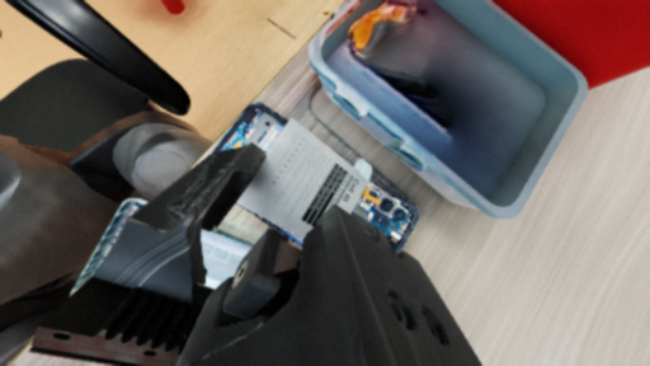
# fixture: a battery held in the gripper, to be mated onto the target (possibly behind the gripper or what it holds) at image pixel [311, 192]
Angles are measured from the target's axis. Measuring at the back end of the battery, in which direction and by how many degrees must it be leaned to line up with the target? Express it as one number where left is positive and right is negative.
+19°

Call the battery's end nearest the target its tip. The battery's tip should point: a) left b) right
b

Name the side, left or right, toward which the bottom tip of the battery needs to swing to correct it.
right

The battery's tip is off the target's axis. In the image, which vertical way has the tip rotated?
Up
